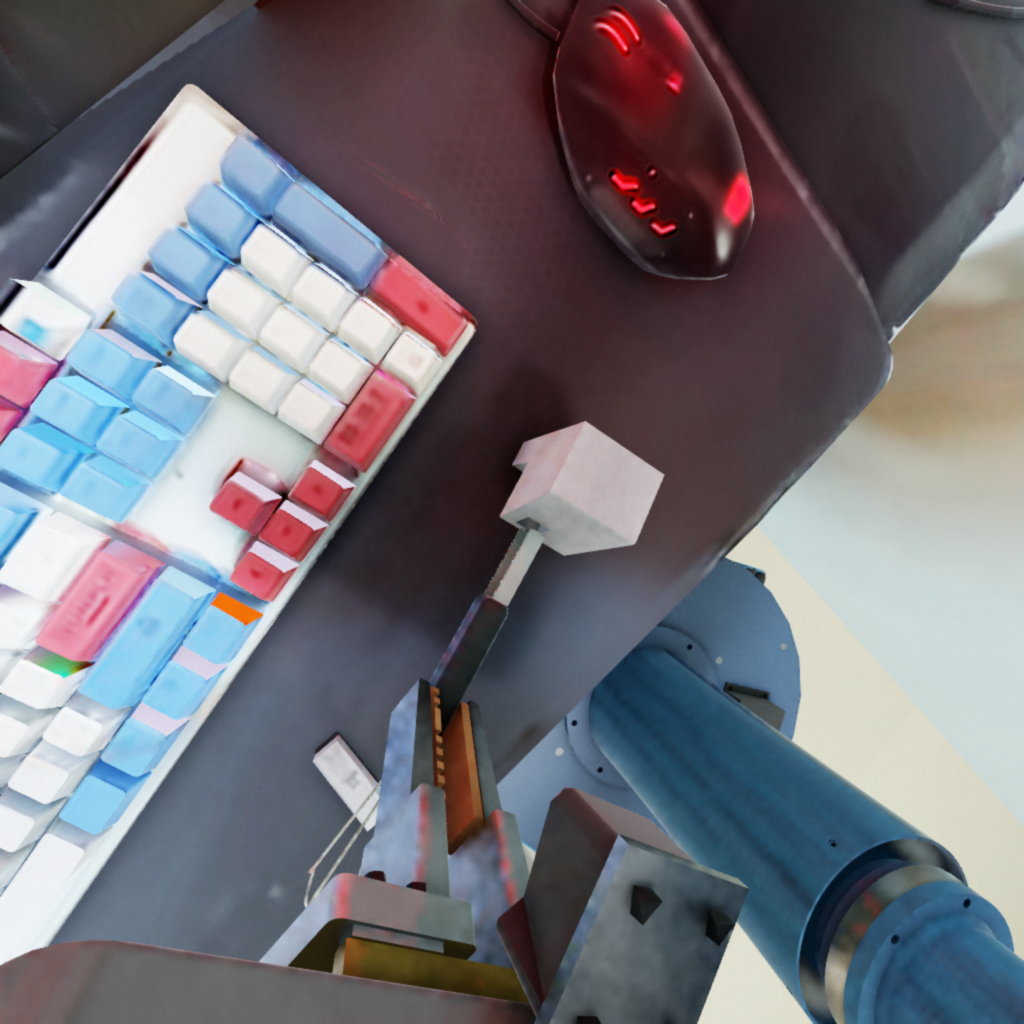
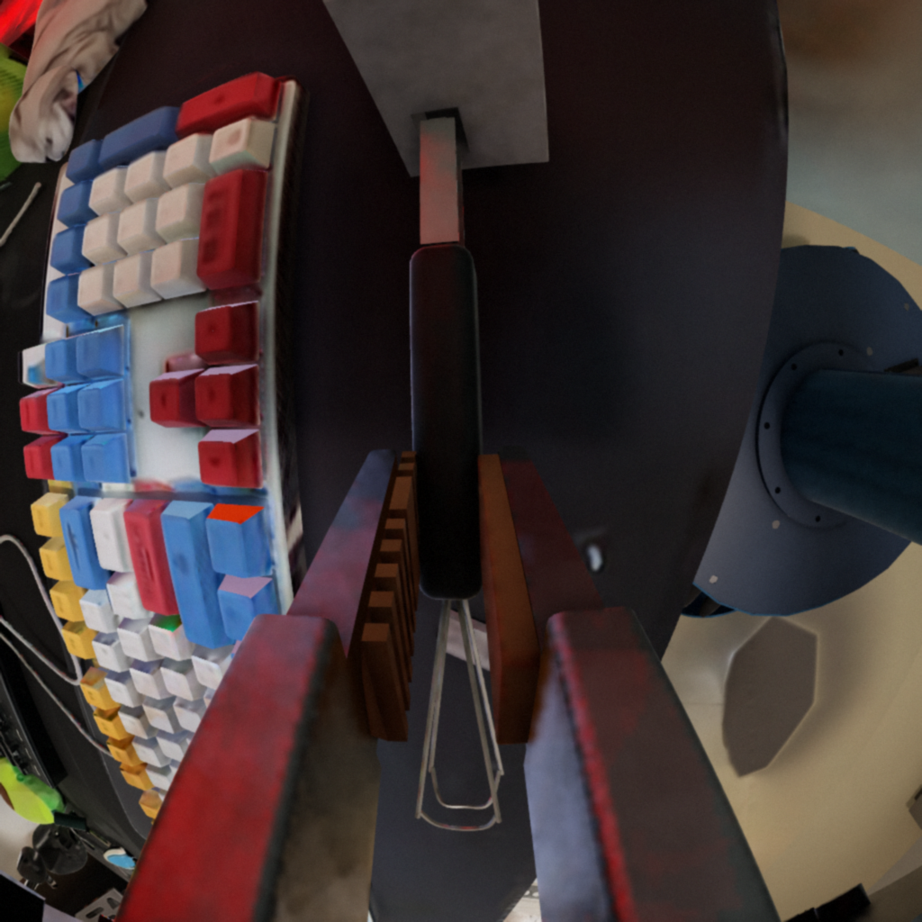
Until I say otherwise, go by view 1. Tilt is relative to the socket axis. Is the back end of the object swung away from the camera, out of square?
Yes
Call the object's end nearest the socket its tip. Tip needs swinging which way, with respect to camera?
Away from the camera.
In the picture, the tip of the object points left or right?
right
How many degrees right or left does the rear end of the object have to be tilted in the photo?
2° right.
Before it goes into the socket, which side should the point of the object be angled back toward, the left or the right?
It should be angled back toward the left.
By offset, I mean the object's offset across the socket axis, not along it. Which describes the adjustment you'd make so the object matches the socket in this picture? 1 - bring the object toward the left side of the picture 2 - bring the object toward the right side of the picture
1
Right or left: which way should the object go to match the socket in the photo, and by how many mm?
Left, 1.0 mm
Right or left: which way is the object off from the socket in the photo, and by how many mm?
Right, 1.0 mm
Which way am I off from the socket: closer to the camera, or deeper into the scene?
Closer to the camera.
